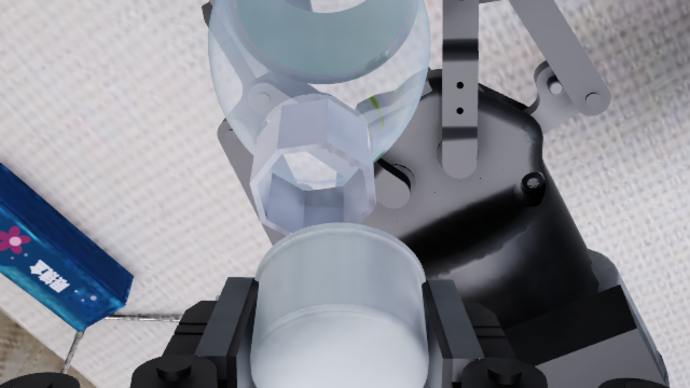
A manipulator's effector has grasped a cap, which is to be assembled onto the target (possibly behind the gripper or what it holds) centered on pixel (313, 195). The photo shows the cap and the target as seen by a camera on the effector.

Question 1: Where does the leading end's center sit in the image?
(340, 287)

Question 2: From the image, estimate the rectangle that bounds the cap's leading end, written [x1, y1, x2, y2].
[254, 221, 425, 345]

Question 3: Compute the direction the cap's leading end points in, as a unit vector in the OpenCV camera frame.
[0.00, -0.61, 0.79]

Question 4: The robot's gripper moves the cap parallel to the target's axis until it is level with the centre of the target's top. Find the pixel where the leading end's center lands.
(340, 229)

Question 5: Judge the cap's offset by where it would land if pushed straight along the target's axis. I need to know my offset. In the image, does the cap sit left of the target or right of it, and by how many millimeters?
Right of it, 5.9 mm

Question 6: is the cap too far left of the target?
no

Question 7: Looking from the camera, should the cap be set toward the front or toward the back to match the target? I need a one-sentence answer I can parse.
It should be set toward the front.

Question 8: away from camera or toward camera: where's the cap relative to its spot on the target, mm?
away from camera, 9.0 mm

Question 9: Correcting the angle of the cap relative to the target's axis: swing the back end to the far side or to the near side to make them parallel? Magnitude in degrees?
1 deg to the near side
